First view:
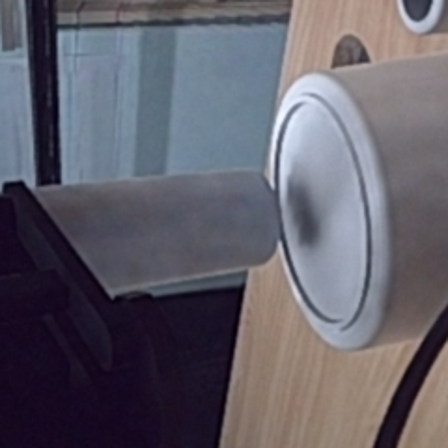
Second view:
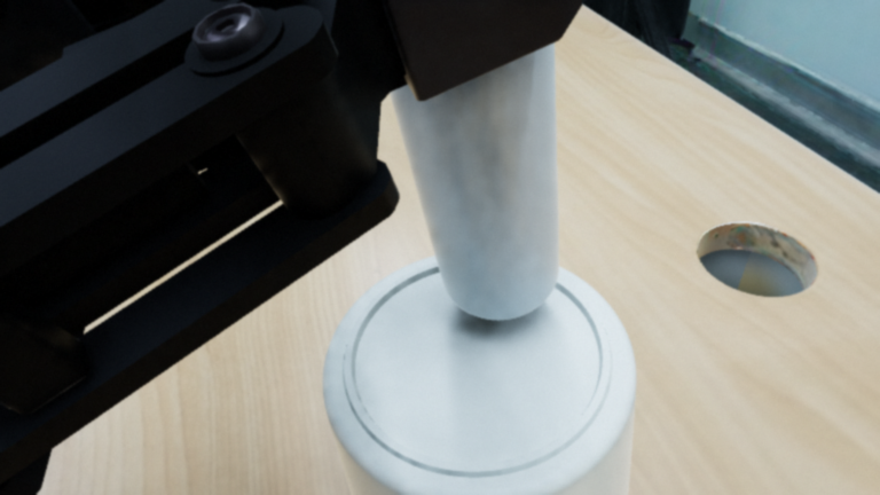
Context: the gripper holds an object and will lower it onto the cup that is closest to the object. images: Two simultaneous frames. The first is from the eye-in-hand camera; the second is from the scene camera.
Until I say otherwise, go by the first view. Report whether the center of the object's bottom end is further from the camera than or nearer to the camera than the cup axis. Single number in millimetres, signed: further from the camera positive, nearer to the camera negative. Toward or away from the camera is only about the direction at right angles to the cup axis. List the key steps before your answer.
The first view: leading end at [258, 216], cup at [318, 209]
The second view: leading end at [500, 274], cup at [474, 350]
Let g be the gap along the axis, d the offset away from the first view's camera, and s the offset downward in the first view
s ≈ -0.5 mm
In the first view it looks 14.9 mm out along the axis: 0.92 g + 0.39 d = 14.9
In the second view it looks 6.8 mm across the axis (right is positive): 0.49 d - 0.87 s = 6.8
Solving: g = 10.7 mm, d = 13.0 mm
Final answer: 13.0

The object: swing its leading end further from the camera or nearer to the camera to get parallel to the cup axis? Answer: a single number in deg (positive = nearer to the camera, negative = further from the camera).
10
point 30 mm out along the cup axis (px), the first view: [194, 227]
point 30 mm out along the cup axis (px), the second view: [465, 243]
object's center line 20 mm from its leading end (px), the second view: [490, 211]
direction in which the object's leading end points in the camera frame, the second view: [0.17, 0.62, 0.77]
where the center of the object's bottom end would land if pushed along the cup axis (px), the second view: [501, 307]
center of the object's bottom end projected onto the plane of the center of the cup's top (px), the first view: [297, 210]

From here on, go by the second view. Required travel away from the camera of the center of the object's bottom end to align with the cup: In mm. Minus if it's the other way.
-11.5
